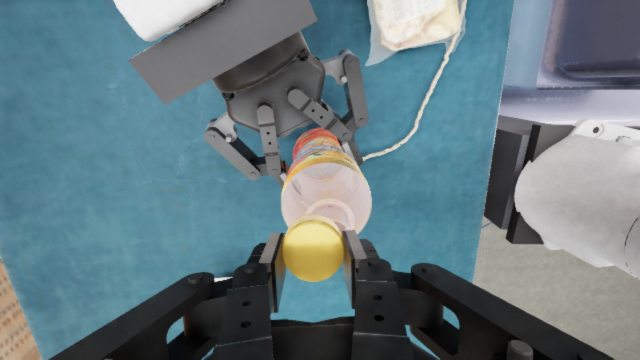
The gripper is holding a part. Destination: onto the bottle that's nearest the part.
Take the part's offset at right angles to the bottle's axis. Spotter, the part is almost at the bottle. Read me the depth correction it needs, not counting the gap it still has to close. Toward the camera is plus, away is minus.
-2.8 mm

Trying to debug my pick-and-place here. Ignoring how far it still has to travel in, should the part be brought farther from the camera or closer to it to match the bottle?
Farther

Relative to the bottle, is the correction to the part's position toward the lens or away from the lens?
Away from the lens

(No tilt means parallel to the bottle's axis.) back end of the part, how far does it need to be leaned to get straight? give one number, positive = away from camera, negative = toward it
+16°

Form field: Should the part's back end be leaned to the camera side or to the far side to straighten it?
The back end should be leaned 16° to the far side.

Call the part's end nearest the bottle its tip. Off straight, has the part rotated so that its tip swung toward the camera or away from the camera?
Away from the camera

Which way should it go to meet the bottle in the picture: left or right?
Right

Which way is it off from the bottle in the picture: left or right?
Left

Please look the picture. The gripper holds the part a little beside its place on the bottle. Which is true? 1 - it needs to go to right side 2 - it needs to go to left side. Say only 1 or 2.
1
